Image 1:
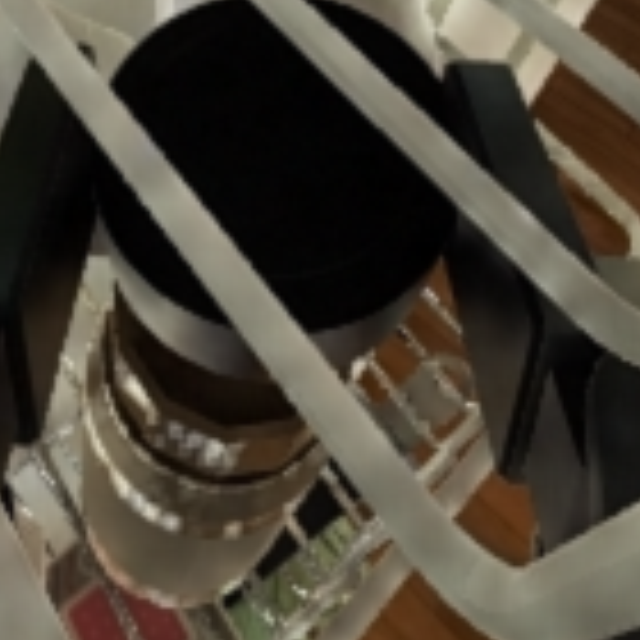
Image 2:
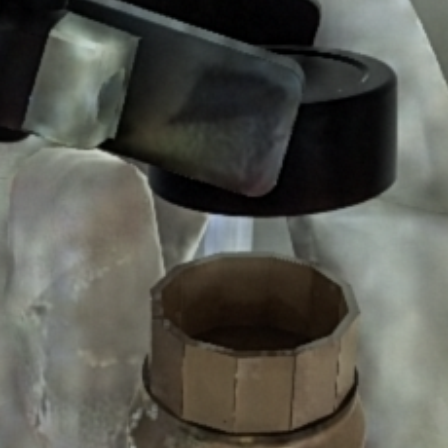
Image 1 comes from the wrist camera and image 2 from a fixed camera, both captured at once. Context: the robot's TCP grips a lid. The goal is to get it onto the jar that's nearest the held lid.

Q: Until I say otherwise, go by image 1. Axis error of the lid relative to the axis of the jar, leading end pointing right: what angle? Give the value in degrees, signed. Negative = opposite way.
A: 5

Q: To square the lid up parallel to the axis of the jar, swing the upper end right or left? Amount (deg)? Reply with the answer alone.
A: right, 5°

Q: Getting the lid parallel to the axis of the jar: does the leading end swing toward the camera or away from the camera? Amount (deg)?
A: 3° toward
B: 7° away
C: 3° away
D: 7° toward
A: D

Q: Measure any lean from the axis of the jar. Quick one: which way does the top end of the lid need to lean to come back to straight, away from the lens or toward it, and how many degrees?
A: Away from the lens, 7°

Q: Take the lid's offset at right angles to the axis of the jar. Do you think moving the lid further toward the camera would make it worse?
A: No

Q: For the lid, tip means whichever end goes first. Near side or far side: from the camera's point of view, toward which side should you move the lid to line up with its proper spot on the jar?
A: Near side
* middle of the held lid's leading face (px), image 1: [268, 200]
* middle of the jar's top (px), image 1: [237, 299]
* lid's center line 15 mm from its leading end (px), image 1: [271, 147]
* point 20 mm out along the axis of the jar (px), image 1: [255, 236]
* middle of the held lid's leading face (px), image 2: [273, 174]
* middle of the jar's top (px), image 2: [255, 299]
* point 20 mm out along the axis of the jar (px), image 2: [261, 203]
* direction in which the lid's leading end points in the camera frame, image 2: [0.00, 0.96, 0.29]
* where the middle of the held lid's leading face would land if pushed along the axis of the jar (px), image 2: [264, 303]
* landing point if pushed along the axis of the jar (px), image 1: [243, 288]

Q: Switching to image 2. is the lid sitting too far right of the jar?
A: yes

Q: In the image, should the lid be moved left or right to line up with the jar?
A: Left

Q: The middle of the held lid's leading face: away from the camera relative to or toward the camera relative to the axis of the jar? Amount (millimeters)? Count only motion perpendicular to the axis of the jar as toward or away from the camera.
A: toward, 1 mm

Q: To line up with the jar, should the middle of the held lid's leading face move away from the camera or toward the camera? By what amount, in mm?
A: away, 1 mm
